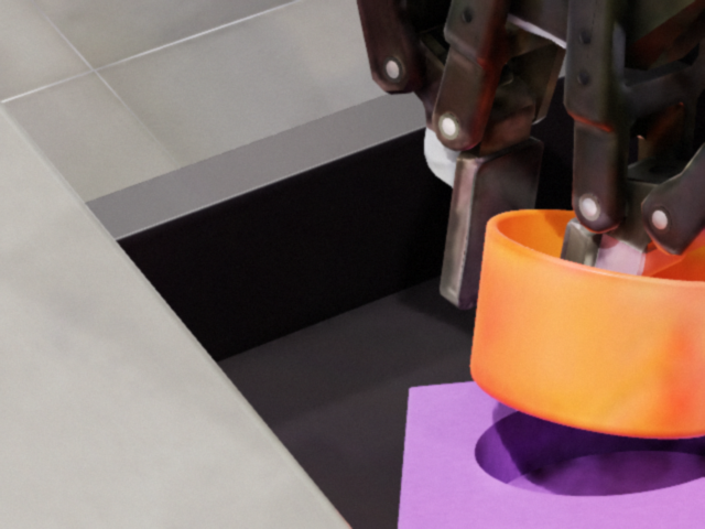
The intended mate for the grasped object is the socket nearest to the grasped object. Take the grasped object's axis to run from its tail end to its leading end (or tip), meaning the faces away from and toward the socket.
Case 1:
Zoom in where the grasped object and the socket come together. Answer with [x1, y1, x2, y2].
[315, 139, 705, 529]
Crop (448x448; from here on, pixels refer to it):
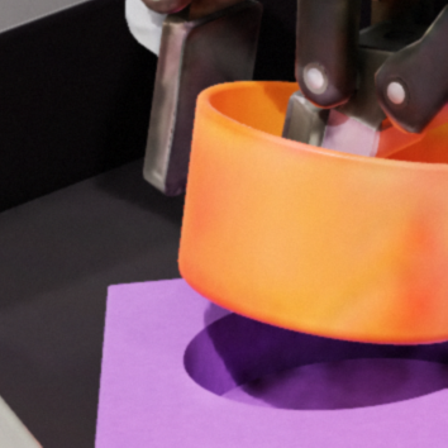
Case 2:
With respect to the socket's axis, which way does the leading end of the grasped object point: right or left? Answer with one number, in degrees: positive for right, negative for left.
-15.0
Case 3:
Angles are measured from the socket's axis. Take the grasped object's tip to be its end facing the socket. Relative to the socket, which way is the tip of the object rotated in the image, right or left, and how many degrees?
Left, 15.0 degrees
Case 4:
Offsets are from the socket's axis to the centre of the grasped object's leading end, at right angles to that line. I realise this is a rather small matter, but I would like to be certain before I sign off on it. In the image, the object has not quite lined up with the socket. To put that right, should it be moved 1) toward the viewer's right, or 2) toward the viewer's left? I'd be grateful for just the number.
1
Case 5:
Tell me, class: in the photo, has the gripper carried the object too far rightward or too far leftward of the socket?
It has carried it too far leftward.
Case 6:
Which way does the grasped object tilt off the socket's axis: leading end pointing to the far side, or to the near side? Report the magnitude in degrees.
near side, 5.8°
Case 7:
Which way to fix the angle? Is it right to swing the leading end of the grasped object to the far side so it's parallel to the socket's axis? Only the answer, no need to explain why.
yes
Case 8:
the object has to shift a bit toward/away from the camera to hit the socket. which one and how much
toward, 4.2 mm
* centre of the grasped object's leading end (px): (327, 299)
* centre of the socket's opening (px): (344, 345)
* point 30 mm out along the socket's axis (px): (330, 192)
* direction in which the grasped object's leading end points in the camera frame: [-0.15, 0.96, 0.23]
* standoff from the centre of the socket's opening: 7.6 mm
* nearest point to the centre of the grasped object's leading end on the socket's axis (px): (341, 306)
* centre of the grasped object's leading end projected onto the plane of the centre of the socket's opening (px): (331, 337)
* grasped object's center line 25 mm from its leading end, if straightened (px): (315, 172)
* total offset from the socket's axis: 4.8 mm
